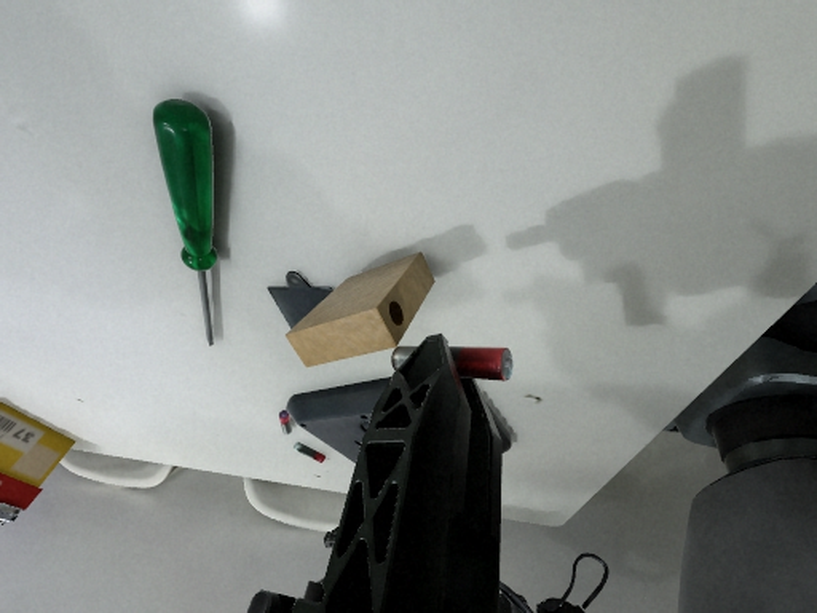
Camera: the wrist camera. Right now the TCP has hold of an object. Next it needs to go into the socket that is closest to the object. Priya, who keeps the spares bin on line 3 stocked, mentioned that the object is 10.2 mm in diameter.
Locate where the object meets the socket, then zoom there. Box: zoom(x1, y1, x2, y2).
zoom(330, 260, 550, 480)
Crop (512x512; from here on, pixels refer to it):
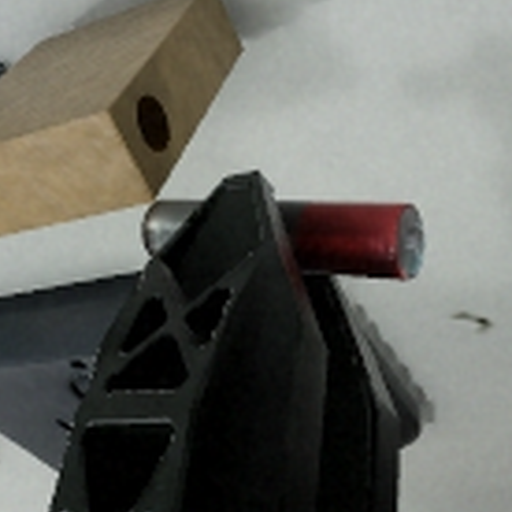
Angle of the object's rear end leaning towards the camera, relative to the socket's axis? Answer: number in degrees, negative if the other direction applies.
10
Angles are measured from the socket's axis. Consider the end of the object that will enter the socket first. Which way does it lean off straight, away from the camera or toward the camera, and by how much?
Away from the camera, 10°
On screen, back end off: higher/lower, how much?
Lower, 10°
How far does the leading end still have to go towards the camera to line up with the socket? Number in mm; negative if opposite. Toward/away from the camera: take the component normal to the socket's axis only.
-13.8
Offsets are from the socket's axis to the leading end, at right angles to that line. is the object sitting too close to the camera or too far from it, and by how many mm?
too close to the camera, 13.8 mm
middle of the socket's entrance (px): [153, 123]
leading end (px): [158, 229]
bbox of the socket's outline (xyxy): [136, 94, 169, 152]
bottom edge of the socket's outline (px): [160, 152]
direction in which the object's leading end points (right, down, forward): [-0.79, 0.06, 0.61]
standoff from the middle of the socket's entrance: 4.1 mm
